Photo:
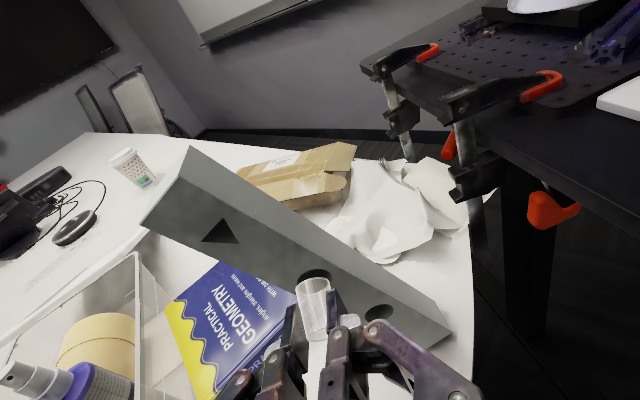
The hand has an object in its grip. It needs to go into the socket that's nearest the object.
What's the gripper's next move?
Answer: Tilt the object's back end 12° nearer to the camera, pivoting on its leading end. Shift the object 2.2 mm to the right. Then slide it straight in.

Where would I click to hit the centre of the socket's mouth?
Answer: (314, 281)

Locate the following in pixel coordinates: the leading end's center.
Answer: (312, 286)

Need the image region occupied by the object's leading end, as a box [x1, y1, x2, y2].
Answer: [295, 277, 329, 294]

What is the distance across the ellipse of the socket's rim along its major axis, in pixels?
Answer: 36 px

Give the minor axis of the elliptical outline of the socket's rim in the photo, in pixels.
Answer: 23 px

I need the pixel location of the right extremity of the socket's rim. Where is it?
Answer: (332, 277)

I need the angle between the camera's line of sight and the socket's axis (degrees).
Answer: 51°

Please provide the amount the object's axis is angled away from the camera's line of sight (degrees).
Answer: 64°

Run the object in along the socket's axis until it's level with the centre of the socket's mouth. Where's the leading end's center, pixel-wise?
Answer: (311, 282)

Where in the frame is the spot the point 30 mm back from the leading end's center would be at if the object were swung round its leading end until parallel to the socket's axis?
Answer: (320, 324)
